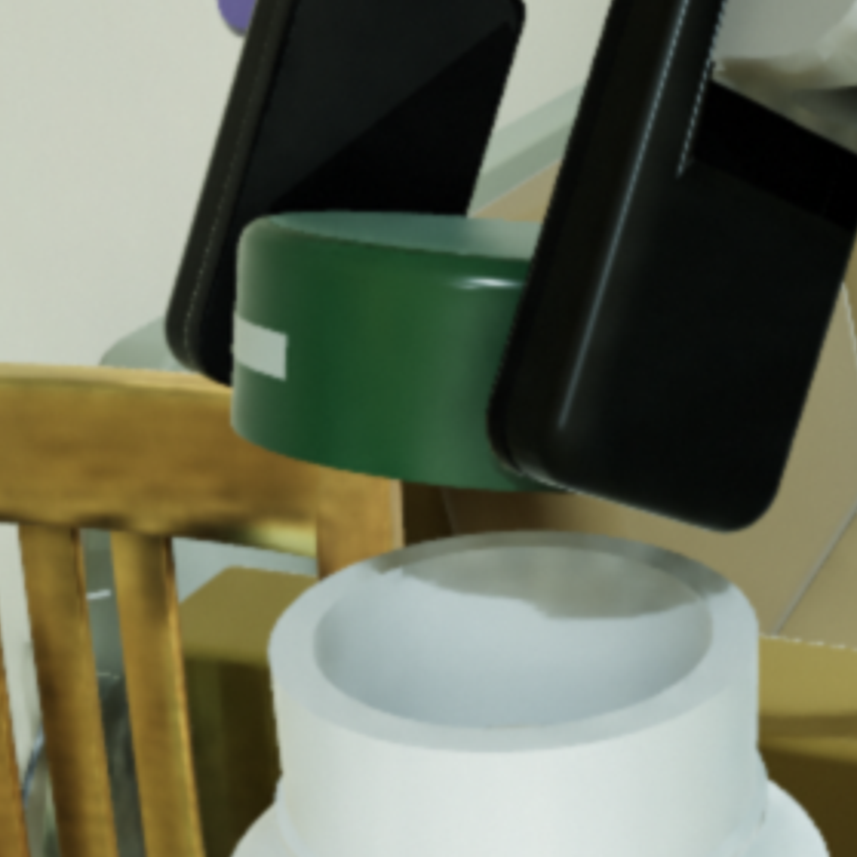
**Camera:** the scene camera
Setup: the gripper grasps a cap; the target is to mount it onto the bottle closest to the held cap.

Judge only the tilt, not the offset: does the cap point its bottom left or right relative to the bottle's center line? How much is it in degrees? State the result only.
8 degrees left
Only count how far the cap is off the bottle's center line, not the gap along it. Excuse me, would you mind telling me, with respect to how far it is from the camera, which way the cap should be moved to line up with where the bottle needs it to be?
Nearer the camera
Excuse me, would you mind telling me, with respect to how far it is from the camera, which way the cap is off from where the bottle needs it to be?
Too far from the camera
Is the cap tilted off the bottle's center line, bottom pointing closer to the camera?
yes
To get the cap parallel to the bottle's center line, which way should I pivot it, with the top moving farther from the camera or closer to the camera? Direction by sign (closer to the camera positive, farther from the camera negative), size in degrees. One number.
+11
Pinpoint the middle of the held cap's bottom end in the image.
(483, 437)
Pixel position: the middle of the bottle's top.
(511, 629)
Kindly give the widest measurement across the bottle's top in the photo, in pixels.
489
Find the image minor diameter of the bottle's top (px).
220
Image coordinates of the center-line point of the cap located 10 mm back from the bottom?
(493, 305)
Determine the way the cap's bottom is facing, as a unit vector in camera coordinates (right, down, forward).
[-0.08, 0.96, 0.28]
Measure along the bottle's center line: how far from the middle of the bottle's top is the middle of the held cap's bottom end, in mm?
14.1 mm
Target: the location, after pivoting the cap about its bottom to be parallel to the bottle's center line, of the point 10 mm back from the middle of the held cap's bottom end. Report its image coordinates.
(476, 310)
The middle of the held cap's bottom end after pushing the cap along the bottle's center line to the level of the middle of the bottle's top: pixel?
(492, 603)
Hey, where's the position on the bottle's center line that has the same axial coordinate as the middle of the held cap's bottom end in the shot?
(503, 459)
